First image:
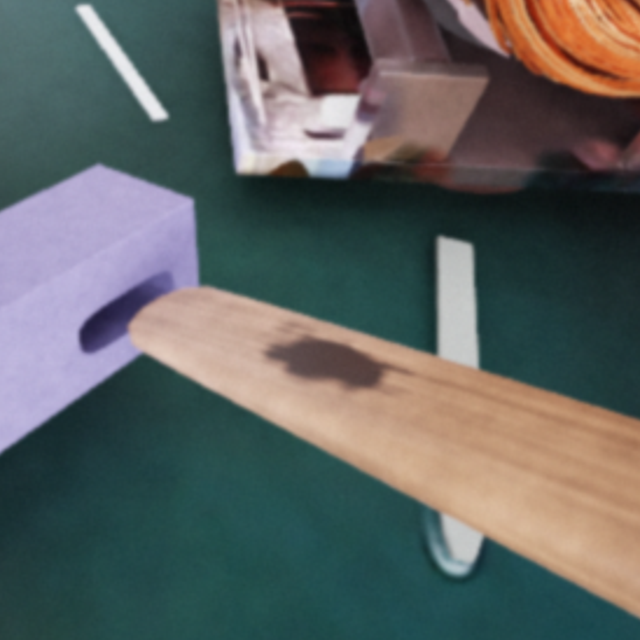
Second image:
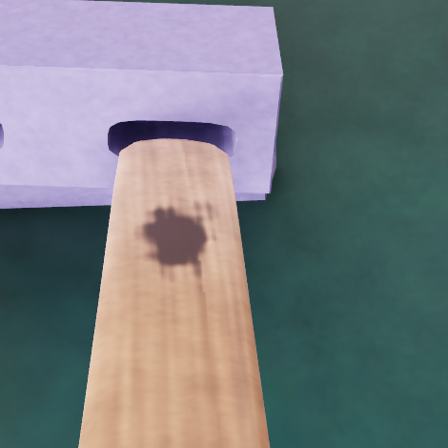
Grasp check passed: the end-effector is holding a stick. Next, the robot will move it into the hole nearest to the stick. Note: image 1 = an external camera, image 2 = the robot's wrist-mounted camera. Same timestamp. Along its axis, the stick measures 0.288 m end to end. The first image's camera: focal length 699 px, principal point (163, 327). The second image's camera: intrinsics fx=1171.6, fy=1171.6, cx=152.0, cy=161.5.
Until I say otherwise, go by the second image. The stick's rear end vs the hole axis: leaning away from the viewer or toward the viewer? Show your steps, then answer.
If it were straight, the stick would be seen about 33° from end-on
It's seen about 28° from end-on
Its rear end leans 33 - 28 = 5° toward the viewer, so its leading end points away from the viewer
=> Toward
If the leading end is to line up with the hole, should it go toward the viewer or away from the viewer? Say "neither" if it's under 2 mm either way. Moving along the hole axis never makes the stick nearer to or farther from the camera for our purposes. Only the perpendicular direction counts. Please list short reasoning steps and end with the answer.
The second image: leading end at (174, 142), hole at (172, 141)
The first image: leading end at (151, 306), hole at (129, 311)
Let g be the gap along the axis, d the offset away from the second image's camera, and s the offset to the right in the second image
s ≈ 0.4 mm
In the second image it looks 0.3 mm out along the axis: 0.55 g + 0.84 d = 0.3
In the first image it looks 3.4 mm out along the axis: 0.77 g + 0.5 d + 0.4 s = 3.4
Solving: g = 6.9 mm, d = -4.2 mm
=> Away
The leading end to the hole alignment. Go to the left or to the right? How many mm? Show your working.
Leading end at (174, 142), hole at (172, 141)
Gap along the axis ≈ 6.9 mm
Pushed straight in, it lands at (174, 124)
Its miss has a component of 2.0 px to the right
Scale that way ≈ 4.77 px/mm
Offset = 2.0 / 4.77 = 0.4 mm
=> Left, 0.4 mm
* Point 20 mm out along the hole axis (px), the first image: (199, 349)
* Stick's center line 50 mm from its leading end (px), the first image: (373, 398)
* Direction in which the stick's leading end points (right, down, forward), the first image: [-0.70, -0.30, 0.65]
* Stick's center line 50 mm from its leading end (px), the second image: (174, 282)
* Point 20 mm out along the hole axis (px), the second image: (171, 196)
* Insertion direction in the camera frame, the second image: [0.02, -0.56, 0.83]
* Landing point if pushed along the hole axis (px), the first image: (127, 294)
